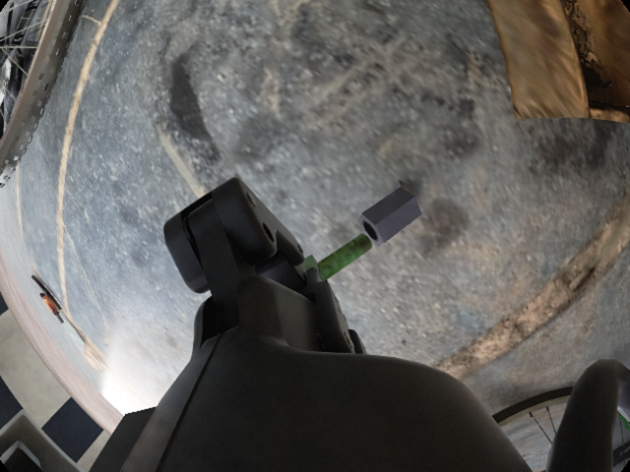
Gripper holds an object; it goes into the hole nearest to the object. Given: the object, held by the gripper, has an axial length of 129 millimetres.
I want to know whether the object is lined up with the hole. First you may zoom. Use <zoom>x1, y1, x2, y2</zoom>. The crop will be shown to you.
<zoom>320, 190, 420, 290</zoom>
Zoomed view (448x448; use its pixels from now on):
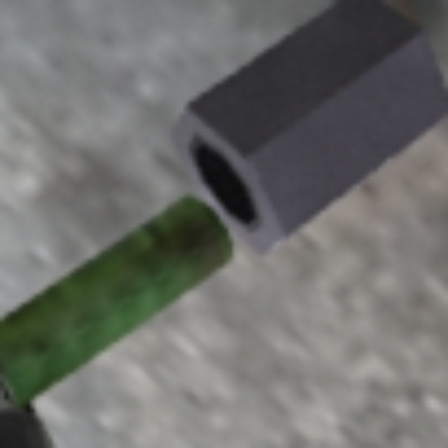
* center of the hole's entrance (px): (224, 184)
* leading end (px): (211, 226)
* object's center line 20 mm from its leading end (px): (107, 297)
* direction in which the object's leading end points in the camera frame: [0.82, -0.52, 0.24]
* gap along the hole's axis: 0.006 m
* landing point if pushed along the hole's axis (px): (239, 206)
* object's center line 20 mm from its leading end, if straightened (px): (106, 301)
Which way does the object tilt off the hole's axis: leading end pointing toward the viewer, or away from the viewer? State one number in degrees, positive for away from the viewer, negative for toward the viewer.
6
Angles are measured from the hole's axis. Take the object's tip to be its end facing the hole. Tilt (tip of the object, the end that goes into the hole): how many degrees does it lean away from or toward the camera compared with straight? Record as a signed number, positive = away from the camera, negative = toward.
6°
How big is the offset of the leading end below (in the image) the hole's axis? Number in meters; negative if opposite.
0.004
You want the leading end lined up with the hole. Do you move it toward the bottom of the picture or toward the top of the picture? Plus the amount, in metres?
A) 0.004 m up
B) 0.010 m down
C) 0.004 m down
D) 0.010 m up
A
